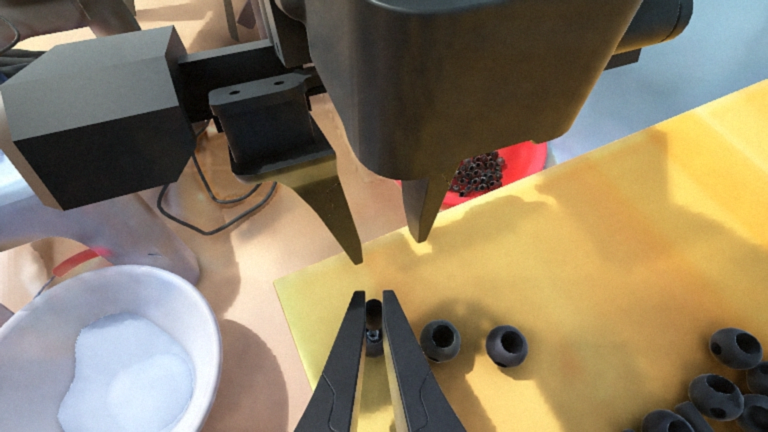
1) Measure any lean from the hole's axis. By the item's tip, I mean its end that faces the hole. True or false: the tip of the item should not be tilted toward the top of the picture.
False
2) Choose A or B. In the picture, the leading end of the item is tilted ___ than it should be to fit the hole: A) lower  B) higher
A
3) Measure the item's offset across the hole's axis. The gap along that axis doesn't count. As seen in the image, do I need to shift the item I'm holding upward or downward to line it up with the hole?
downward
